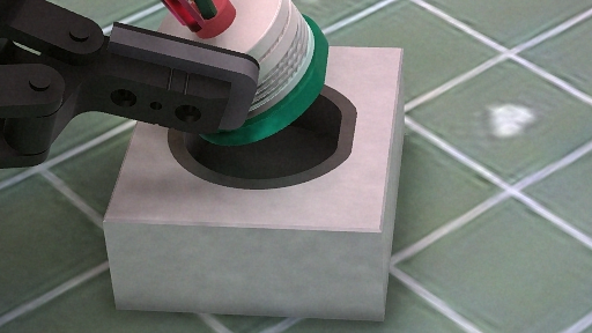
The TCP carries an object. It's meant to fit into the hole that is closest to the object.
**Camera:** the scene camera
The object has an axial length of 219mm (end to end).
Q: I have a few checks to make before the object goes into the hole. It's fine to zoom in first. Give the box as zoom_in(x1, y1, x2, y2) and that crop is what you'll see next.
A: zoom_in(120, 0, 380, 260)
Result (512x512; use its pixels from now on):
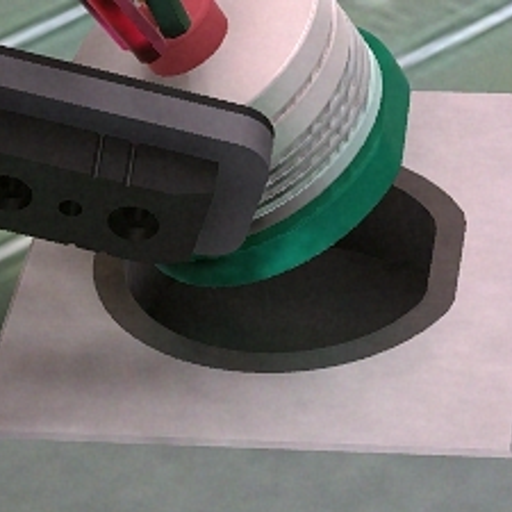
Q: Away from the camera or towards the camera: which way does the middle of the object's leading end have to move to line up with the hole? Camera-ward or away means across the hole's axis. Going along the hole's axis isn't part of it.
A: towards
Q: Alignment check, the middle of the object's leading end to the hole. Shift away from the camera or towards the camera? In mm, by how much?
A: towards, 7.5 mm
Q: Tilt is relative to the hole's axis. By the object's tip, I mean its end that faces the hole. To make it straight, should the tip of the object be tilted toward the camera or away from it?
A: The tip should be tilted 6.9° toward the camera.
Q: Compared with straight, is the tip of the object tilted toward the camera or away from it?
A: The tip is tilted 6.9° away from the camera.
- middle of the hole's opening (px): (284, 255)
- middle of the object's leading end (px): (279, 169)
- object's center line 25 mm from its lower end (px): (188, 43)
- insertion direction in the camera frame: [0.05, 0.80, 0.60]
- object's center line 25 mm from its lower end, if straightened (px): (267, 9)
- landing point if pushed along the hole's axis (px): (283, 222)
